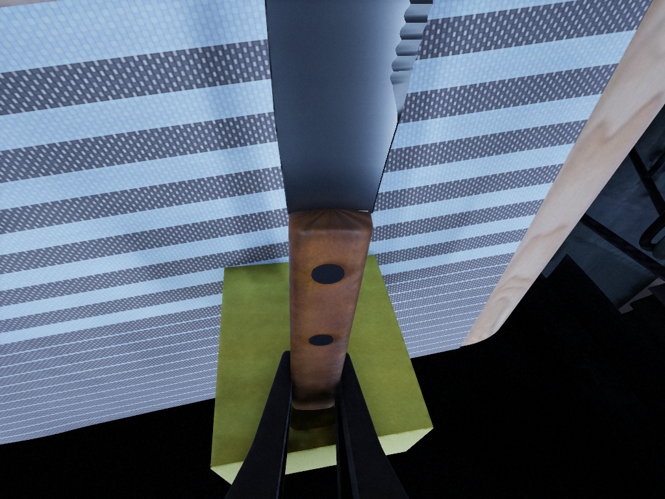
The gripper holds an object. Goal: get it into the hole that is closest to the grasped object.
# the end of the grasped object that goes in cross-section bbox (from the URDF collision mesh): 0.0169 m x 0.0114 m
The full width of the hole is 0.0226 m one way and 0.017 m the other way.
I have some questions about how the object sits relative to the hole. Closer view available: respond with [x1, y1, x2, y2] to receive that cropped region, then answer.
[270, 350, 400, 480]
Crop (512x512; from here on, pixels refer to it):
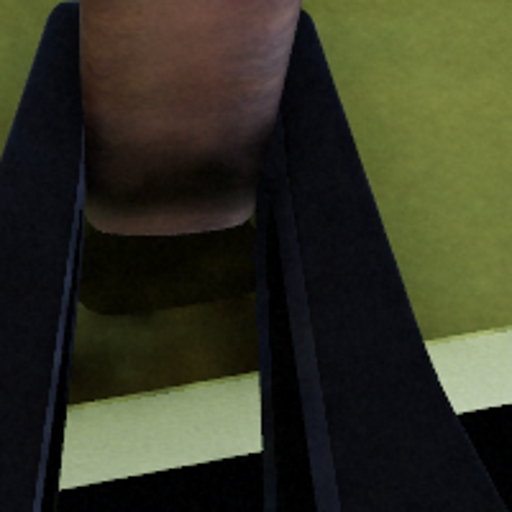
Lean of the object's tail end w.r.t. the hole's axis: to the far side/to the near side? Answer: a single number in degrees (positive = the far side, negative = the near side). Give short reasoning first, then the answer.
If it were straight, the object would be seen about 18° from end-on
It's seen about 16° from end-on
Its tail end leans 18 - 16 = 2° to the near side, so its leading end points to the far side
Final answer: -2
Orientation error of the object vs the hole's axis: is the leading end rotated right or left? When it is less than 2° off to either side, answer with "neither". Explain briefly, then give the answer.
Leading end at (166, 179)
30 mm back along its center line: (176, 66)
If it were straight, that would be at (174, 59)
The difference has a component of 2.2 px right
At about 12.12 px/mm, that's 2.2 / 12.12 = 0.2 mm
Its tail end leans asin(0.2 / 30) = 0° that way
Final answer: neither
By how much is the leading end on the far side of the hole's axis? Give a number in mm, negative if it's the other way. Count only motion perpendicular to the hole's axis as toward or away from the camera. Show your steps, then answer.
Leading end at (166, 179), hole at (179, 212)
Gap along the axis ≈ 3.9 mm
Pushed straight in, it lands at (165, 191)
Its miss has a component of 20.1 px to the far side
Scale that way ≈ 10.41 px/mm
Offset = 20.1 / 10.41 = 1.9 mm
Final answer: +1.9
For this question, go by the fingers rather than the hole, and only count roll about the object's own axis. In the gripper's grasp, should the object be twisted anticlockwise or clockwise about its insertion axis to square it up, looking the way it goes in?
Clockwise
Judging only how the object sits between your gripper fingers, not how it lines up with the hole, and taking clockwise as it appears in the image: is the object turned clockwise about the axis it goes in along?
No
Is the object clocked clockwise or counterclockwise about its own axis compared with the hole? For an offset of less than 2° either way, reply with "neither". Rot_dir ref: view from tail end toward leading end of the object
Clockwise
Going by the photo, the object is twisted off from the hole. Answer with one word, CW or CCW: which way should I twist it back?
CCW
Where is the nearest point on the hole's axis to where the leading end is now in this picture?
(180, 200)
